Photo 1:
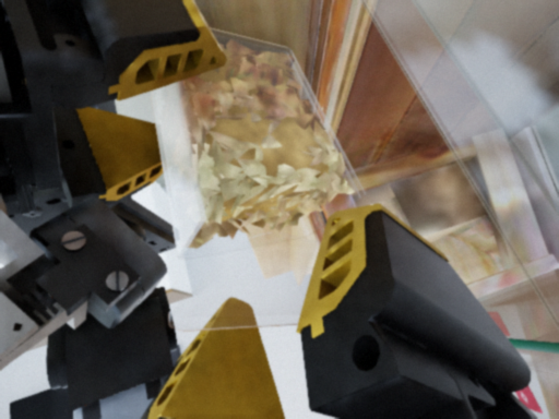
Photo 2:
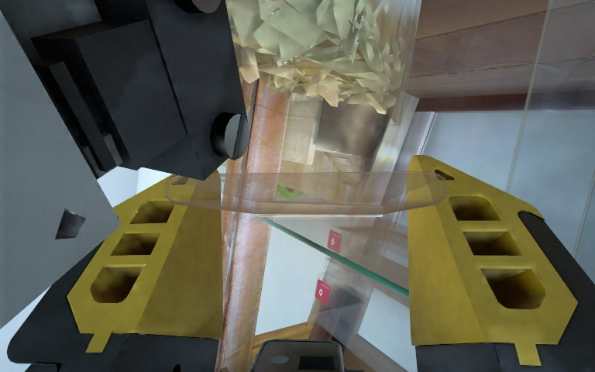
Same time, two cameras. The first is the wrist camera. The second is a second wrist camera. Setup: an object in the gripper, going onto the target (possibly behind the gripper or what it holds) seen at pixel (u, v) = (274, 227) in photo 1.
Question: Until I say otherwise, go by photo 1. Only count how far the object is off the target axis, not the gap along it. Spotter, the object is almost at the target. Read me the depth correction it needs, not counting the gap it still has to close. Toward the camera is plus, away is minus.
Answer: -14 mm
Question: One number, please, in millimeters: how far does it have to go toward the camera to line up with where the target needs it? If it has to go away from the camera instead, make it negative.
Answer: -14 mm
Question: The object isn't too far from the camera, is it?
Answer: No, it isn't.
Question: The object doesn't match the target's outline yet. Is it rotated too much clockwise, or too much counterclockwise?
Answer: It's rotated too much clockwise.
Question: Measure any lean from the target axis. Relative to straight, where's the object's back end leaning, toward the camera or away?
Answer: It's leaning toward the camera.
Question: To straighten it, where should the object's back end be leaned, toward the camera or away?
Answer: It should be leaned away from the camera.
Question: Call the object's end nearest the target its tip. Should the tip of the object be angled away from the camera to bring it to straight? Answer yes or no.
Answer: no
